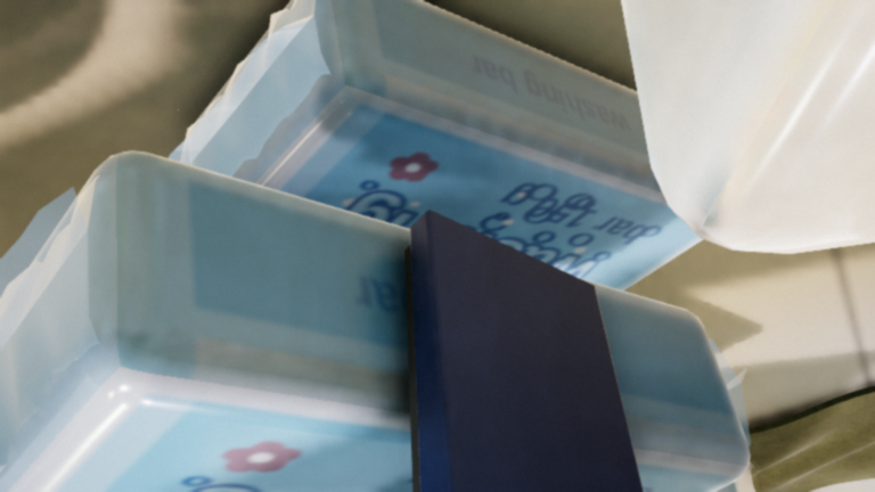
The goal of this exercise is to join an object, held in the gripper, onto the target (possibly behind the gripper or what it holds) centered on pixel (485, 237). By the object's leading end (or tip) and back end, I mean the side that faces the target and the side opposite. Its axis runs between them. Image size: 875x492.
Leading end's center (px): (364,327)
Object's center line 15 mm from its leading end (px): (379,421)
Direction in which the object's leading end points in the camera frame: [-0.18, -0.82, 0.55]
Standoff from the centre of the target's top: 29 mm
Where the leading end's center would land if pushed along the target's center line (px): (339,163)
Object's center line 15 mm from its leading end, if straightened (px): (379,424)
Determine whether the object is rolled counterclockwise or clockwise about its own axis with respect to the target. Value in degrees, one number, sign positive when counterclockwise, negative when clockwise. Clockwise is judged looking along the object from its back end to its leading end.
-1
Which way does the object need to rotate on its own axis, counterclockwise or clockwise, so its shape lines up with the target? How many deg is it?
1° counterclockwise
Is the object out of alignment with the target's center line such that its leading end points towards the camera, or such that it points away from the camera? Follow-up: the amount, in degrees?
4° away
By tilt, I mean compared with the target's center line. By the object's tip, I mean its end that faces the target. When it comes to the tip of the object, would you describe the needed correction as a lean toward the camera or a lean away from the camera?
Toward
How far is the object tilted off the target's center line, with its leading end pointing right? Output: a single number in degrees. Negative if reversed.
-1
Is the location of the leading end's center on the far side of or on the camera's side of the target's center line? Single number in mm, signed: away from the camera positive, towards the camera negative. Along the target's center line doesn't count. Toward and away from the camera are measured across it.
-33
